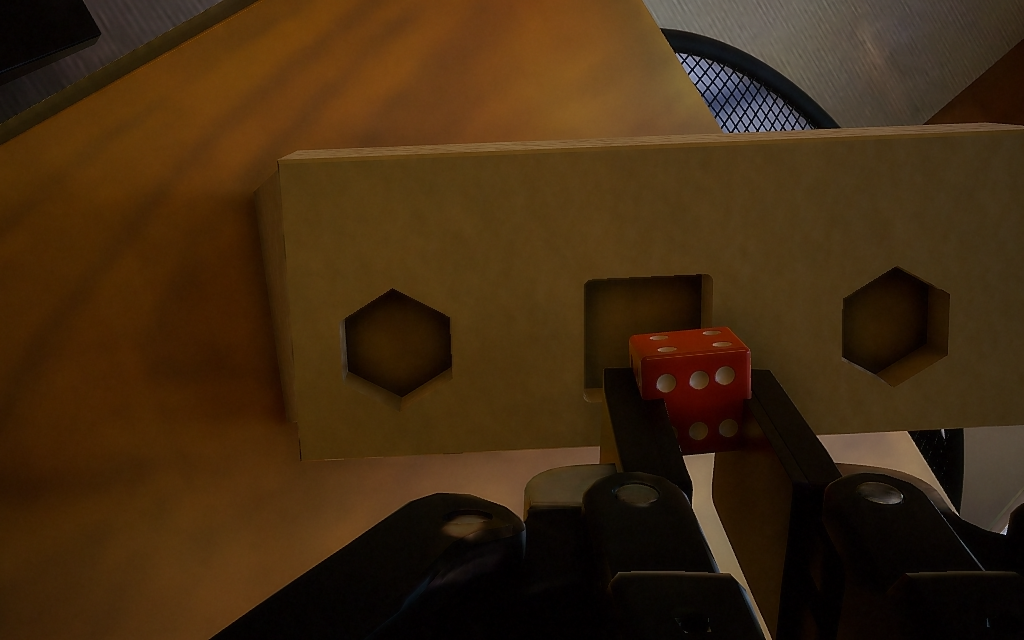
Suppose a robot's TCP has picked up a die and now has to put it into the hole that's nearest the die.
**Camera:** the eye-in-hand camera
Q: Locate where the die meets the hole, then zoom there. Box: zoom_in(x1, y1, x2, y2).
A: zoom_in(520, 200, 780, 460)
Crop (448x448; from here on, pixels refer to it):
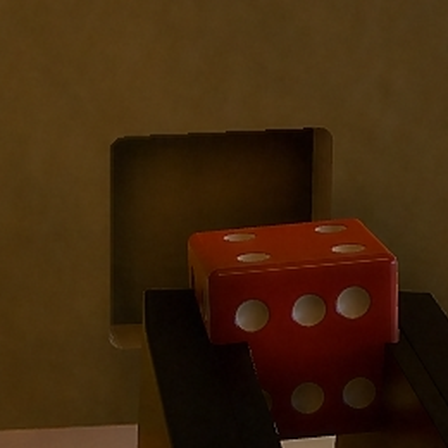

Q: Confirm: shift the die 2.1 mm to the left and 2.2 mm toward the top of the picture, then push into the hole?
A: Not yet. Twist the die 3 degrees clockwise, as seen from its tail end. Then make that move, and slide it straight in.

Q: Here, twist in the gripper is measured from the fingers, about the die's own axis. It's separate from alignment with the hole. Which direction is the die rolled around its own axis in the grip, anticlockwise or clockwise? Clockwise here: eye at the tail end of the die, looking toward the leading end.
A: Anticlockwise
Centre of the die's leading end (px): (275, 306)
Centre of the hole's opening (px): (220, 239)
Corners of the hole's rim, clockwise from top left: (104, 137), (332, 127), (333, 338), (110, 349)
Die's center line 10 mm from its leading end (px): (299, 336)
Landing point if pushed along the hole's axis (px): (242, 262)
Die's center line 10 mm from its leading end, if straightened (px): (299, 337)
